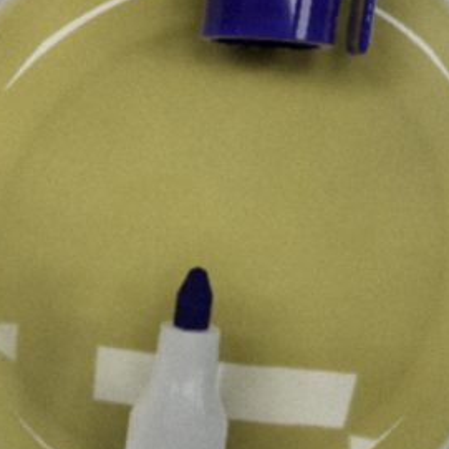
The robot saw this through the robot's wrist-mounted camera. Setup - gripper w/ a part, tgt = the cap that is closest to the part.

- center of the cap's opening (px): (265, 43)
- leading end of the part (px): (198, 266)
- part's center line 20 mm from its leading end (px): (178, 422)
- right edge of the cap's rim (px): (322, 47)
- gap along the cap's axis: 26.5 mm
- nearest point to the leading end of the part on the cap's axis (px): (234, 264)
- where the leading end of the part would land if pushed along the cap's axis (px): (229, 36)
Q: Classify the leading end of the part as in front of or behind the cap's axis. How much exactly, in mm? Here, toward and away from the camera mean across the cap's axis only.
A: Can't tell exactly from this view: probably between 16.0 mm in front and 4.0 mm in front. A closer look or another angle would help.
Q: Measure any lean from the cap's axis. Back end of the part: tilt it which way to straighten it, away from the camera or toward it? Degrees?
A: Toward the camera, 3°
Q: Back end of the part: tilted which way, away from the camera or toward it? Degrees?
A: Away from the camera, 3°
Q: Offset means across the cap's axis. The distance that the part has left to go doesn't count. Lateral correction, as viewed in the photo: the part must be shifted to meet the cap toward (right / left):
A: Right
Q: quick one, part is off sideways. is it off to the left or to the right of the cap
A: to the left
